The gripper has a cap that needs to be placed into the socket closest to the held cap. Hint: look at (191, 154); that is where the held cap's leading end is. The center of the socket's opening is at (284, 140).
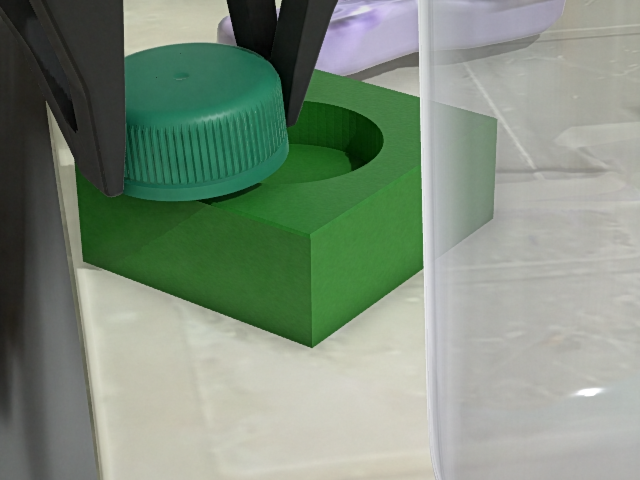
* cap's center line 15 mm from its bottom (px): (184, 92)
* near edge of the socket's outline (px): (288, 183)
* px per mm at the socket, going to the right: 4.4
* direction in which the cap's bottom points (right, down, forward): [0.07, 0.87, 0.49]
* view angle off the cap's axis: 64°
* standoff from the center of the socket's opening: 2.6 mm
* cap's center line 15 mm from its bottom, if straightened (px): (188, 92)
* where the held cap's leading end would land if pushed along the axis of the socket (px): (192, 165)
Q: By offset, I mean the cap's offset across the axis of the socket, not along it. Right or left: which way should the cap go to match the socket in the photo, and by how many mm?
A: Right, 20.8 mm
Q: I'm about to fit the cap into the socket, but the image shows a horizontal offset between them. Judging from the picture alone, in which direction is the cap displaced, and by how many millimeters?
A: Left, 20.8 mm.
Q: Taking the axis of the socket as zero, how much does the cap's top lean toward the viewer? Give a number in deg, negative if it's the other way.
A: 1
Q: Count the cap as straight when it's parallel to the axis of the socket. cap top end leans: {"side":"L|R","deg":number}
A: {"side":"L","deg":3}
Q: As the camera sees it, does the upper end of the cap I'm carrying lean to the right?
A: No
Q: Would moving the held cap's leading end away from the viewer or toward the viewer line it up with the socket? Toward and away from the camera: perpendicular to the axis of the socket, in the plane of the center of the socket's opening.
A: away
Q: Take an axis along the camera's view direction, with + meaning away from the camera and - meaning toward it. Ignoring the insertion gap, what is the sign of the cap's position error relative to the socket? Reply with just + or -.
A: -
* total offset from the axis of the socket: 24.0 mm
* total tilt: 4°
